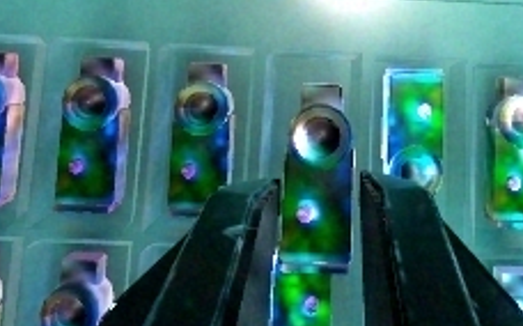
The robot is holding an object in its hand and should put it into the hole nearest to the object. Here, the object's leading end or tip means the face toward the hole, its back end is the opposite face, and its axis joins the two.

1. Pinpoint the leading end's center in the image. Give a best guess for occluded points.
(318, 170)
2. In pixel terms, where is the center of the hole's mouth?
(309, 142)
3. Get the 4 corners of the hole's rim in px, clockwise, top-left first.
(266, 47), (362, 52), (354, 242), (254, 238)
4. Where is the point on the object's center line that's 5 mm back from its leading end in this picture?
(318, 172)
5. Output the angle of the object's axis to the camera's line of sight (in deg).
3.6°
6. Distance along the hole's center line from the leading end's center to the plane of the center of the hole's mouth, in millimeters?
Unclear from nearly end-on: roughly 7 to 20 mm. A side view would settle it.
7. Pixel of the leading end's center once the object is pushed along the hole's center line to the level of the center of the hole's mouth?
(316, 160)
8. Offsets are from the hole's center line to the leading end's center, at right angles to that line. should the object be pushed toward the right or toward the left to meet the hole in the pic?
toward the left
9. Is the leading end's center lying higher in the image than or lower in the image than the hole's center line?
Lower
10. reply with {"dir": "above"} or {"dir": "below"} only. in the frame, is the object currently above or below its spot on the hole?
{"dir": "below"}
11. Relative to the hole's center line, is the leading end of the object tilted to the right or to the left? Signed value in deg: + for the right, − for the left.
2.6
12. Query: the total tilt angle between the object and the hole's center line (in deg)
6.9°
